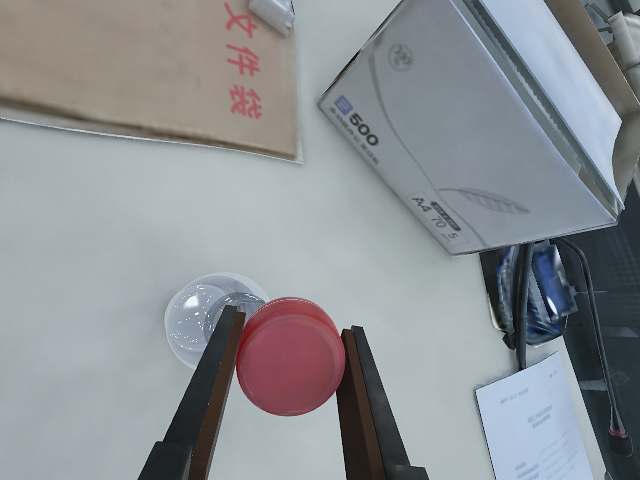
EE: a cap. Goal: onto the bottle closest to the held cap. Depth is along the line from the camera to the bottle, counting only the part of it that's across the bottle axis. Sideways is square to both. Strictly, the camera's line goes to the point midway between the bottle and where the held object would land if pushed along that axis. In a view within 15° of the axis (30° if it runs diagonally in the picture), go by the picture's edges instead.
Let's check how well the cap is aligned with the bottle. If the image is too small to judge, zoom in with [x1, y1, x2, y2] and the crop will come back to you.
[200, 260, 380, 440]
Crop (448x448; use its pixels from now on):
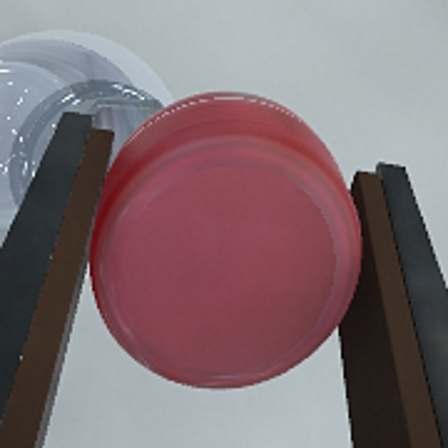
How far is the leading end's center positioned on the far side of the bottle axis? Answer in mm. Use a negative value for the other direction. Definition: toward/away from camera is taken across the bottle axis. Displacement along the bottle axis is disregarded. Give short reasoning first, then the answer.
Leading end at (222, 205), bottle at (125, 170)
Gap along the axis ≈ 41.3 mm
Pushed straight on, it lands at (141, 183)
Its miss has a component of 19.4 px away from the camera
Scale that way ≈ 5.4 px/mm
Offset = 19.4 / 5.4 = 3.6 mm
Answer: 3.6
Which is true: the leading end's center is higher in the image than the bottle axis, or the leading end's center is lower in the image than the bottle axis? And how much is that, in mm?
Lower, 1.6 mm
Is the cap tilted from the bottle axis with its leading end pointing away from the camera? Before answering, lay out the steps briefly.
Leading end at (222, 205)
10 mm back along its center line: (226, 238)
If it were straight, that would be at (251, 213)
The difference has a component of 15.8 px toward the camera
At about 7.48 px/mm, that's 15.8 / 7.48 = 2.1 mm
Its rear end leans asin(2.1 / 10) = 12° that way, so its leading end points away from the camera
Answer: Yes
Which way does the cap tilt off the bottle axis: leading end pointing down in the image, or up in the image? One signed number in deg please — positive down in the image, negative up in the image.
-20
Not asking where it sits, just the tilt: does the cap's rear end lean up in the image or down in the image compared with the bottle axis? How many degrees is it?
Down, 20 degrees
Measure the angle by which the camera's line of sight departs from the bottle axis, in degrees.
14 degrees
